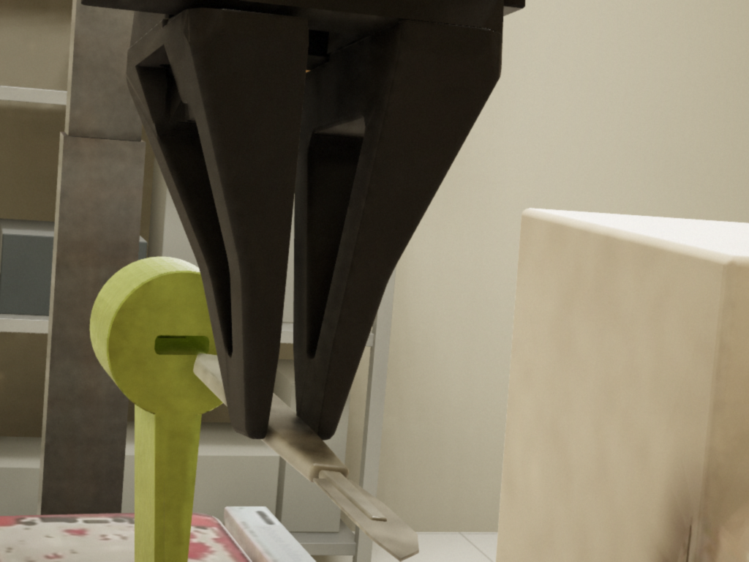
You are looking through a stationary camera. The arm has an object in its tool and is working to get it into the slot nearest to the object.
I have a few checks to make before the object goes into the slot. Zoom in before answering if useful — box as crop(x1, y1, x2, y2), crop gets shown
crop(120, 290, 240, 410)
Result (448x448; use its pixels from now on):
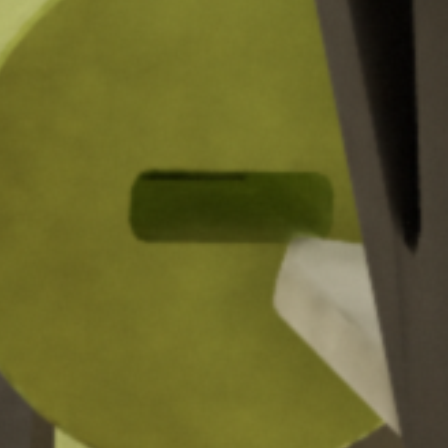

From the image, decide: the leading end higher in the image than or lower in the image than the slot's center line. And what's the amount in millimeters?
Lower, 0.4 mm

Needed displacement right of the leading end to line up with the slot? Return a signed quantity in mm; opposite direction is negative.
-2.6

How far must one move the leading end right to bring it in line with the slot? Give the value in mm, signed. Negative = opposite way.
-2.6

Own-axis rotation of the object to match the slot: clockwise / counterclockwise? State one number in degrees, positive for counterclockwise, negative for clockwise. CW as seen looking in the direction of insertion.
7

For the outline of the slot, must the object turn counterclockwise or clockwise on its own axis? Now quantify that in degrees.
Counterclockwise, 7°
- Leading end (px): (336, 265)
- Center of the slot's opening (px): (232, 207)
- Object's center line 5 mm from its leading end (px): (353, 281)
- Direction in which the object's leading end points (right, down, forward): [-0.30, -0.14, 0.94]
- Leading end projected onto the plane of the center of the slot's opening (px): (272, 210)
